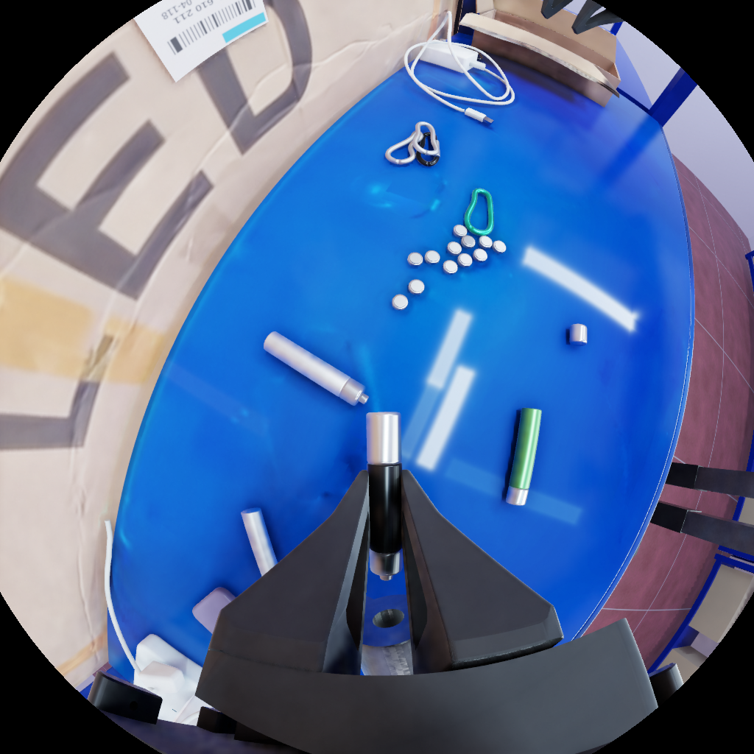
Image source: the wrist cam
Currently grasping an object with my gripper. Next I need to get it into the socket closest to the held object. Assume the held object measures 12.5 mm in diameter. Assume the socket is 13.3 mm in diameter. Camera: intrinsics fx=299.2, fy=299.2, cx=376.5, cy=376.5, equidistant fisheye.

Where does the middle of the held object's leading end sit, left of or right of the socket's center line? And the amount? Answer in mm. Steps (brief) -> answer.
Leading end at [386, 578], socket at [388, 618]
Gap along the axis ≈ 22.1 mm
Pushed straight in, it lands at [397, 618]
Its miss has a component of 9.0 px right
Scale that way ≈ 2.43 px/mm
Offset = 9.0 / 2.43 = 3.7 mm
=> Right, 3.7 mm
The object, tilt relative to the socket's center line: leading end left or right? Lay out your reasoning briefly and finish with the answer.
Leading end at [386, 578]
50 mm back along its center line: [384, 454]
If it were straight, that would be at [355, 458]
The difference has a component of 28.6 px right
At about 2.81 px/mm, that's 28.6 / 2.81 = 10.2 mm
Its rear end leans asin(10.2 / 50) = 12° that way, so its leading end points left
=> Left
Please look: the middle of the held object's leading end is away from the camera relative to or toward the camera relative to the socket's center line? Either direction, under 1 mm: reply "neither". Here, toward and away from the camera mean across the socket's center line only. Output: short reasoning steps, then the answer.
Leading end at [386, 578], socket at [388, 618]
Gap along the axis ≈ 22.1 mm
Pushed straight in, it lands at [397, 618]
Its miss has a component of 2.8 px toward the camera
Scale that way ≈ 1.36 px/mm
Offset = 2.8 / 1.36 = 2.1 mm
=> Toward
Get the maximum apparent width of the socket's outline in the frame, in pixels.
32 px
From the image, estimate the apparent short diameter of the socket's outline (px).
18 px
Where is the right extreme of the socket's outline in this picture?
[403, 614]
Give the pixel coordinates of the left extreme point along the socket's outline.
[372, 621]
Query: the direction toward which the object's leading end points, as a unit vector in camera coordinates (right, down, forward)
[0.02, 0.99, -0.14]
